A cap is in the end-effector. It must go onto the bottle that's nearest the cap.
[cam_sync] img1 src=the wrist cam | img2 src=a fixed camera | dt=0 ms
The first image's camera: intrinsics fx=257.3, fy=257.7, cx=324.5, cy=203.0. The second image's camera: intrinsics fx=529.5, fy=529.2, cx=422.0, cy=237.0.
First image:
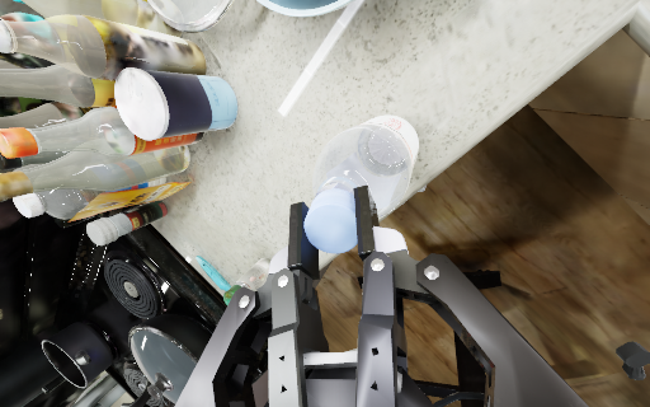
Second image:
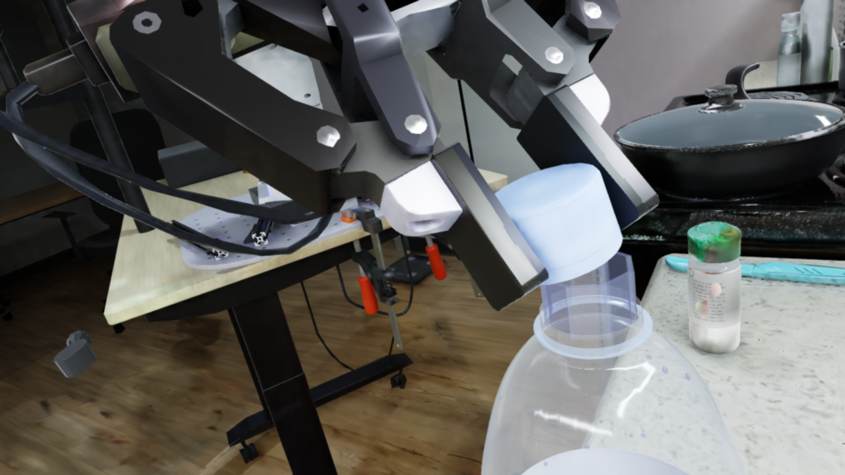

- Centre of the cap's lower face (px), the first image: (336, 213)
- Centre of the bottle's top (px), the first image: (329, 209)
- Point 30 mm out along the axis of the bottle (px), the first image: (309, 232)
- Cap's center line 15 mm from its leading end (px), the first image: (333, 226)
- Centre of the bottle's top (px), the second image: (585, 266)
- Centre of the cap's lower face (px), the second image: (561, 253)
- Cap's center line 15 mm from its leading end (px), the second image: (542, 200)
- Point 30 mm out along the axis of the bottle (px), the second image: (574, 154)
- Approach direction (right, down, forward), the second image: [0.20, 0.92, 0.35]
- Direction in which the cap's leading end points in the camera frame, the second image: [0.39, 0.86, 0.31]
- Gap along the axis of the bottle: 6 mm
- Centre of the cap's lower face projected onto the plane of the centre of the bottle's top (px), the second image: (564, 273)
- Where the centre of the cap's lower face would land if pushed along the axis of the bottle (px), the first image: (339, 209)

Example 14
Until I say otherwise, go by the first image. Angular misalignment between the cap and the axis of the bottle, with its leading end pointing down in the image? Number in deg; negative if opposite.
-3

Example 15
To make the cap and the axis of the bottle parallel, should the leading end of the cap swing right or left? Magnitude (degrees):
Right, 12 degrees

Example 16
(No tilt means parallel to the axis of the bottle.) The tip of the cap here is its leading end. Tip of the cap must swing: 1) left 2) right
2

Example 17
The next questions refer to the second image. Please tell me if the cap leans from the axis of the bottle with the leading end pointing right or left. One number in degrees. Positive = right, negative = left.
12

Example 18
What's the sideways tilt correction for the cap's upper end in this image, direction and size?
Right, 12°
